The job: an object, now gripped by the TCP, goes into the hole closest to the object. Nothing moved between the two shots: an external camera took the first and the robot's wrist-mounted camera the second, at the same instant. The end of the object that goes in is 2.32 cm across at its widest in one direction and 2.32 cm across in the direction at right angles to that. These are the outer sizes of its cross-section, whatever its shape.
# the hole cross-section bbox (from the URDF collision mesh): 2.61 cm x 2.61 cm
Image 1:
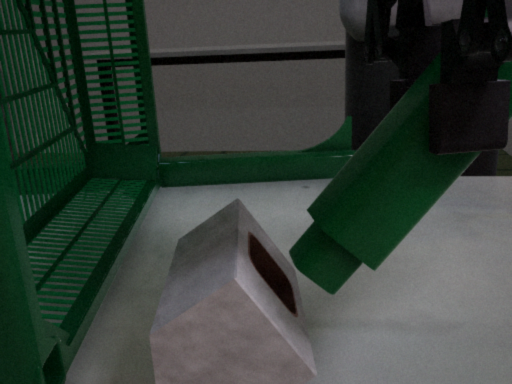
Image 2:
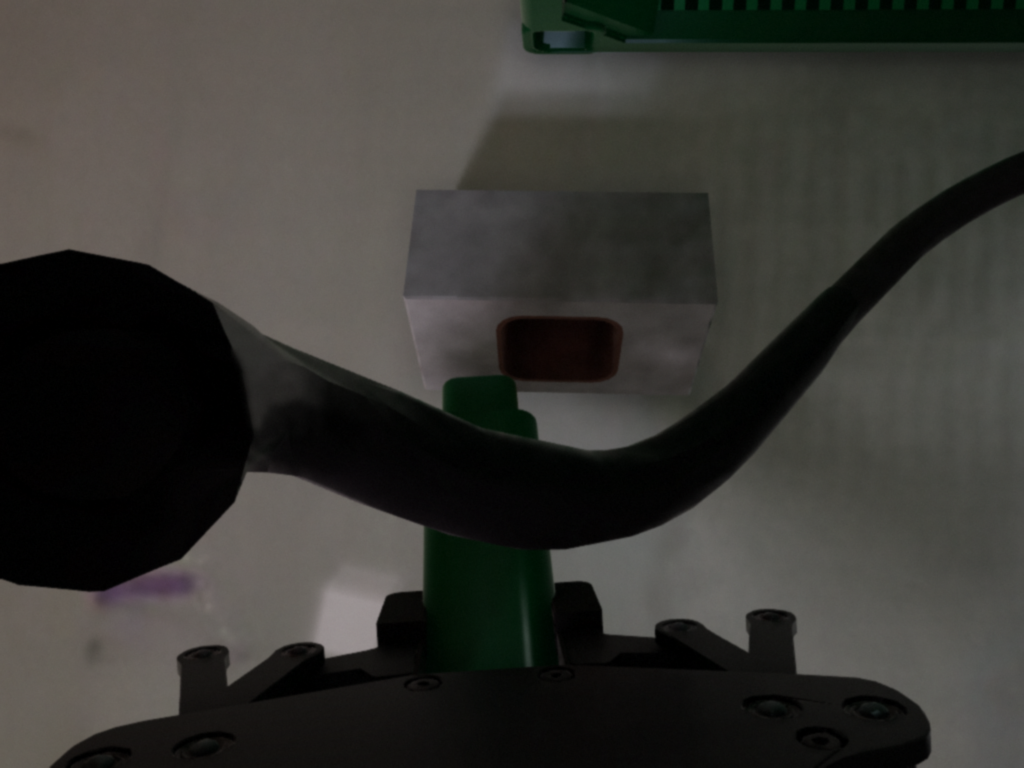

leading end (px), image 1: (310, 273)
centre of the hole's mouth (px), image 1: (272, 272)
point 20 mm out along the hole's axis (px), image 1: (320, 240)
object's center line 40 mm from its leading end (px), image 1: (397, 173)
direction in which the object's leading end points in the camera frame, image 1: [-0.63, 0.77, 0.13]
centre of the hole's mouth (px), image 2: (558, 351)
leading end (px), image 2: (480, 399)
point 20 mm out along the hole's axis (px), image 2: (557, 428)
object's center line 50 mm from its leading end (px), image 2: (489, 598)
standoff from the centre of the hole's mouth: 1.36 cm
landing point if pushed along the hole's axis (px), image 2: (483, 347)
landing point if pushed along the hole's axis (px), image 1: (273, 297)

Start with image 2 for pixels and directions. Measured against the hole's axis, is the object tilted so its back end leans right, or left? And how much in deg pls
right, 6°

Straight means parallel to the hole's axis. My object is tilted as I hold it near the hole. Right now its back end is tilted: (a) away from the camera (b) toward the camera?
b

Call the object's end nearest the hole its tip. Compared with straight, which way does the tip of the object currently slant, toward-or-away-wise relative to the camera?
Away from the camera

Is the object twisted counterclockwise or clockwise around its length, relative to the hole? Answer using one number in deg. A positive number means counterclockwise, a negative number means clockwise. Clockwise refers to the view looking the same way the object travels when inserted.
-1

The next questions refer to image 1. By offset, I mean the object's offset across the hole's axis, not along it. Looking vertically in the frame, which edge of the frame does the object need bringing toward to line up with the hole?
The top edge

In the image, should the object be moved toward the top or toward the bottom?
Top
